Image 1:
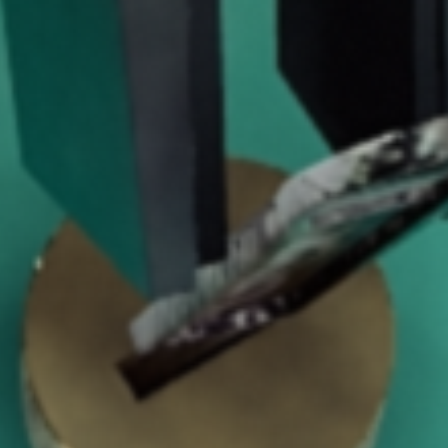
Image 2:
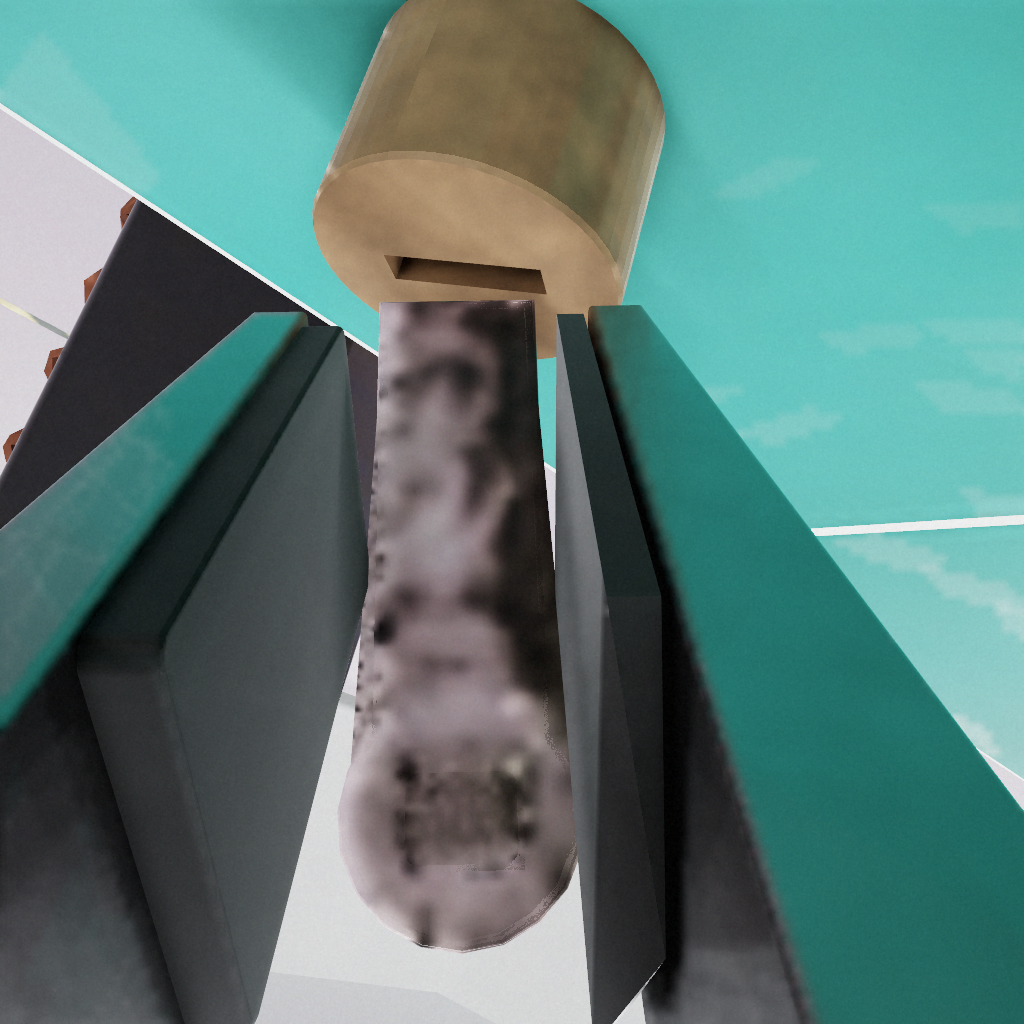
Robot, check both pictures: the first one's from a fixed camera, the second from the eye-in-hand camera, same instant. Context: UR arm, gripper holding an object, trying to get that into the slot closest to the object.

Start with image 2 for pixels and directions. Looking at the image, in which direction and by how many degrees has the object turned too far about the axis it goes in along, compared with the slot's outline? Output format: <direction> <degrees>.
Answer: clockwise 13
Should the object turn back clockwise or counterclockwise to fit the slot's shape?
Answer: counterclockwise
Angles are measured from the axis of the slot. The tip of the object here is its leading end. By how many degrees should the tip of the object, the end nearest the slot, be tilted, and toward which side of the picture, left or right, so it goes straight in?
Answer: 17° to the right
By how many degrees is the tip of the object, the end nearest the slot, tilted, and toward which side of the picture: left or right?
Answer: 17° to the left
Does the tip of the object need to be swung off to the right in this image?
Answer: Yes.
